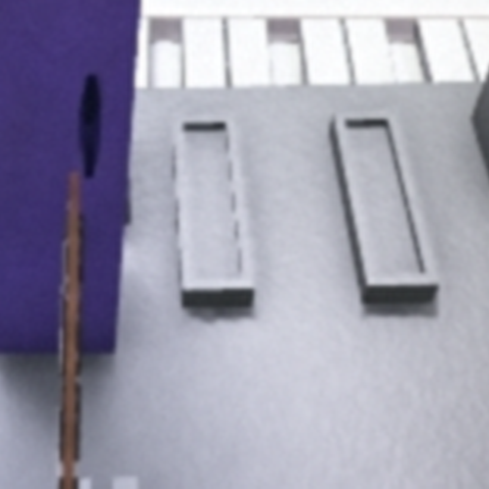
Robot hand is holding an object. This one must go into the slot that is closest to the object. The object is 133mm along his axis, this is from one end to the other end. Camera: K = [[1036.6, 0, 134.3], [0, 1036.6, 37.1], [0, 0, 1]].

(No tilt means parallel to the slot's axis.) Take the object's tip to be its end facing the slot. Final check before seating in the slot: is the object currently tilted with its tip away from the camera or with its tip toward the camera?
It is tilted with its tip 21° toward the camera.
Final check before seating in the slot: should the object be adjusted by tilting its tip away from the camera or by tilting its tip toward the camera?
It should be adjusted by tilting its tip 21° away from the camera.
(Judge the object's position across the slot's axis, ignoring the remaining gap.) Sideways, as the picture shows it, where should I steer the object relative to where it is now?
Further right
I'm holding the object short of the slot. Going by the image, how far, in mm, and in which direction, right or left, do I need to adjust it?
3 mm, right
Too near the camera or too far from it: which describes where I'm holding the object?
Too near the camera.
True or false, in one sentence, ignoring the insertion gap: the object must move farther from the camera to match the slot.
True, it must move farther from the camera.
